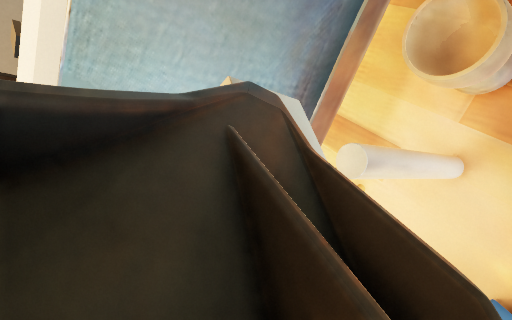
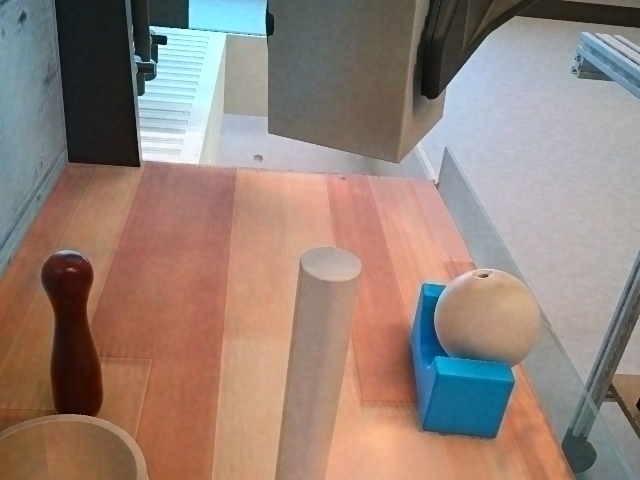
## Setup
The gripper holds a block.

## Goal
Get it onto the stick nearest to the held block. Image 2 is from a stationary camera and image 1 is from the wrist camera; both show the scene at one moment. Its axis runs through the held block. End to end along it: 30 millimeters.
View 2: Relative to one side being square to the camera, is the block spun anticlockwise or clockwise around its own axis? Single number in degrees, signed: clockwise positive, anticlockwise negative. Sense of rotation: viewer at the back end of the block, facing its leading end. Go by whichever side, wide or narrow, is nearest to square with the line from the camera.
21

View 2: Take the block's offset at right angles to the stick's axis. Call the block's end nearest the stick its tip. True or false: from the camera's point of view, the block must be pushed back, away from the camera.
True

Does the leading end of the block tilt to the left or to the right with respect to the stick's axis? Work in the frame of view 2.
right

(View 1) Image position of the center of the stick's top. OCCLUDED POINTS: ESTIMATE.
(350, 160)

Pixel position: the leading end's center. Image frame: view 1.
(284, 156)

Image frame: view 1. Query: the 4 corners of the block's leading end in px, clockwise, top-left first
(248, 145), (299, 99), (332, 170), (270, 211)

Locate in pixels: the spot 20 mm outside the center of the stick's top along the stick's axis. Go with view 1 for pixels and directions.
(320, 158)

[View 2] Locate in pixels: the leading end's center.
(358, 126)

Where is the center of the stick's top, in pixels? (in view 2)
(331, 262)

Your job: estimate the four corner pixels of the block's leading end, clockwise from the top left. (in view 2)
(266, 134), (324, 94), (442, 118), (399, 165)

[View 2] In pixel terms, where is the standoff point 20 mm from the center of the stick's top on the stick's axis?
(341, 187)

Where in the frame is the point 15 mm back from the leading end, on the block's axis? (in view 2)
(363, 54)

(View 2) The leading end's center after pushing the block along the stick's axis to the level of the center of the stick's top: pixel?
(337, 268)

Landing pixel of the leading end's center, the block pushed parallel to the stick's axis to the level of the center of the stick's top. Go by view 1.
(344, 160)

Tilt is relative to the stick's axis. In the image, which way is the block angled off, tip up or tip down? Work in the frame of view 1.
Tip down

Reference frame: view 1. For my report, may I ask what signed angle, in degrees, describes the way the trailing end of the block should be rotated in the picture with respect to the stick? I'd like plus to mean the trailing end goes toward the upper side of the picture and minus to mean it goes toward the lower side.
-3°
